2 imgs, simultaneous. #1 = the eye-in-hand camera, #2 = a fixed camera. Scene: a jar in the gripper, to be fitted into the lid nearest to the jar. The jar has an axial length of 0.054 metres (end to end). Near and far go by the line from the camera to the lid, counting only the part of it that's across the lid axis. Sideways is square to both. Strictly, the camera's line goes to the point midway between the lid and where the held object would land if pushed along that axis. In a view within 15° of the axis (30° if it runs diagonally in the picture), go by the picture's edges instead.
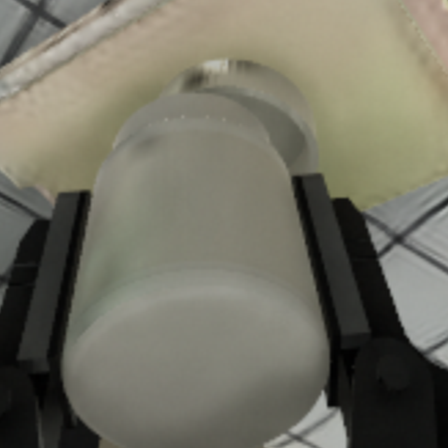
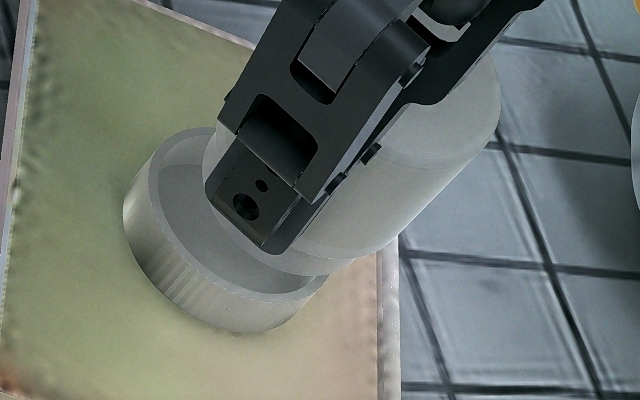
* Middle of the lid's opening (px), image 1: (230, 157)
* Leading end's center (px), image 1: (192, 159)
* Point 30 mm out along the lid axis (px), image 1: (223, 257)
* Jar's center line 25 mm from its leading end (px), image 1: (194, 240)
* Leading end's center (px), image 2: (288, 192)
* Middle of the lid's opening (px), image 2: (243, 212)
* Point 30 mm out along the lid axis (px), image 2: (312, 131)
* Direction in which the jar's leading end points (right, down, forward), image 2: [-0.46, 0.50, 0.74]
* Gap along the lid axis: 5 mm
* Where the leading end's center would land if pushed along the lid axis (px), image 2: (277, 205)
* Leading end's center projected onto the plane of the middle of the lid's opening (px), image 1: (194, 145)
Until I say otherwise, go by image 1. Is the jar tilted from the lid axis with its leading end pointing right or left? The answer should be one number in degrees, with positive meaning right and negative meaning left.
-7
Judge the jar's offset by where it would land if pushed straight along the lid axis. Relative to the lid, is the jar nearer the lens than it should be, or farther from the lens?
Nearer
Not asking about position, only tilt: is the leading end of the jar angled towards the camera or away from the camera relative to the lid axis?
Away
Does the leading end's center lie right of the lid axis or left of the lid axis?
Left
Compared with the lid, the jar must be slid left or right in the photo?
Right
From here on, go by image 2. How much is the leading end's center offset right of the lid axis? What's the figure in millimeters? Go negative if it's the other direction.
5
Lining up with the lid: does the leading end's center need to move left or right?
Left
